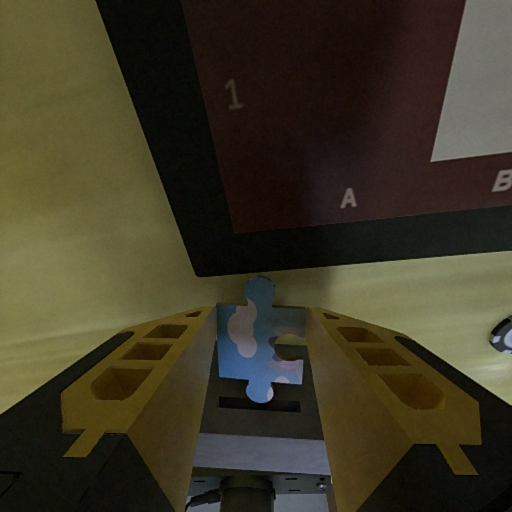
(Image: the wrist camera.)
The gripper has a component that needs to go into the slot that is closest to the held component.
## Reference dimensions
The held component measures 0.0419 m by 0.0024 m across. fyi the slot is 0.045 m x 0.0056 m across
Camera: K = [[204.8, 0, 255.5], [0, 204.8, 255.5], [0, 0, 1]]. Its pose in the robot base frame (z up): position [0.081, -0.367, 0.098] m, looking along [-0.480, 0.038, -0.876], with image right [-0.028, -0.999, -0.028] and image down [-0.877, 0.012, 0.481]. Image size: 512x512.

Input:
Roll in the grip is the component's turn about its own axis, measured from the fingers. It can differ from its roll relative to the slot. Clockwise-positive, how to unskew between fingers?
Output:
-6°

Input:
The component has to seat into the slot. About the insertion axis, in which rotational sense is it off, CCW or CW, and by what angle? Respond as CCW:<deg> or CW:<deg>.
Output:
CW:5

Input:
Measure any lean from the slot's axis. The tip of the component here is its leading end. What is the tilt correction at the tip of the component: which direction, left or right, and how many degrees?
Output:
Left, 4°

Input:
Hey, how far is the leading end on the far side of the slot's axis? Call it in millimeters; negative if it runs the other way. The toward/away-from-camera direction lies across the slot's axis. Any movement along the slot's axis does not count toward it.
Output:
-0.4

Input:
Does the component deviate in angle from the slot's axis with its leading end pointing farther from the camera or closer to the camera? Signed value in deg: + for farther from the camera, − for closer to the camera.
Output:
-13

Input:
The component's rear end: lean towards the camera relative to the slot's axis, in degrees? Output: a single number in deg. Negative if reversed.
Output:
-13

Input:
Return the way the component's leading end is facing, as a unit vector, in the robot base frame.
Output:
[-0.97, 0.02, 0.24]

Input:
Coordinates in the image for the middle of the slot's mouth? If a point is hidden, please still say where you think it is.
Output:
(258, 404)

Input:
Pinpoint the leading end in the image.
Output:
(259, 400)

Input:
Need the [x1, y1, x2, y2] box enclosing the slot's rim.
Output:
[216, 396, 301, 412]

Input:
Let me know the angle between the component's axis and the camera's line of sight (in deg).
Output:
40

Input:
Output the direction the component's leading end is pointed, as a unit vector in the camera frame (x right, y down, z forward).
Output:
[0.00, 0.97, 0.26]

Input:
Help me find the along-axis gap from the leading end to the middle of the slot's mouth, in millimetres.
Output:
4.7

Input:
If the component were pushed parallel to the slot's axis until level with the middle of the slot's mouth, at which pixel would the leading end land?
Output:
(259, 405)

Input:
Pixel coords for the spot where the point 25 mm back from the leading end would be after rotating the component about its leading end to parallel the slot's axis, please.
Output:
(262, 372)
